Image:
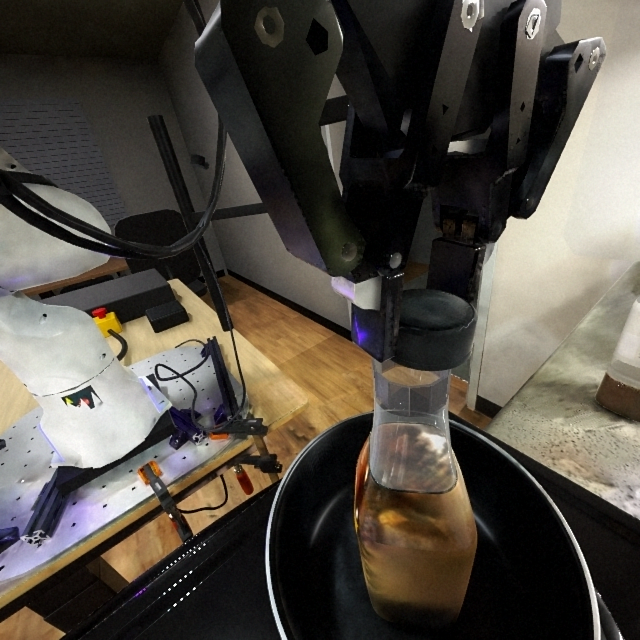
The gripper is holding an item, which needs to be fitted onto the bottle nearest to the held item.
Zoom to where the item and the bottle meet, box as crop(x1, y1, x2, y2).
crop(340, 270, 510, 440)
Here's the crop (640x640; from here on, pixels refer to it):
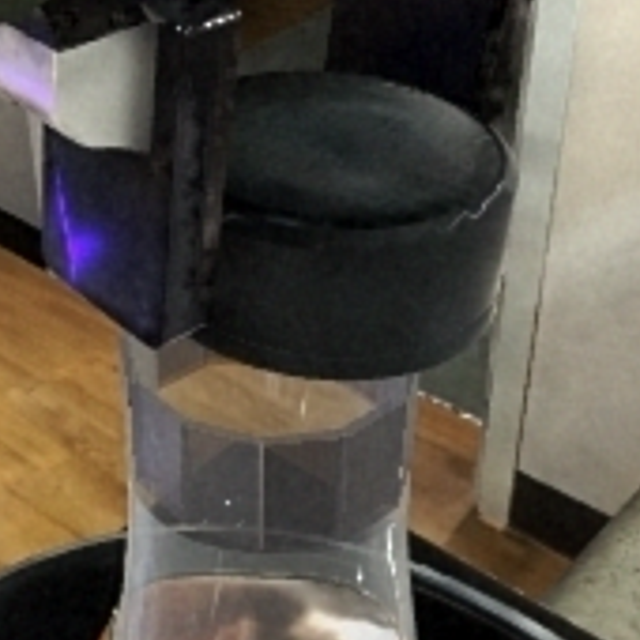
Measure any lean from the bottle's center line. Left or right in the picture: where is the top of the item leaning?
Right
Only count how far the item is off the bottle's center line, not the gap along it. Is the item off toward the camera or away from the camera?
away from the camera
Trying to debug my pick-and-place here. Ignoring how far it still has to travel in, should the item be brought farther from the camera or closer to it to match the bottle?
Closer
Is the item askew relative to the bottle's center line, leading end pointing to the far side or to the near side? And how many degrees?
2 degrees to the far side
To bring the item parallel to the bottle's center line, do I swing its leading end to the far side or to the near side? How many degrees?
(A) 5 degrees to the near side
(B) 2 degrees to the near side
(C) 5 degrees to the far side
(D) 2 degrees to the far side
B
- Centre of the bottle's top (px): (262, 345)
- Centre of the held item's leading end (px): (311, 278)
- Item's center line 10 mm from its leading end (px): (318, 208)
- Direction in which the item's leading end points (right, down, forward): [0.10, 0.85, 0.52]
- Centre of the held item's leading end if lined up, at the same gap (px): (262, 305)
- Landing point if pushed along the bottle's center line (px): (310, 318)
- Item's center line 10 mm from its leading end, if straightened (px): (313, 207)
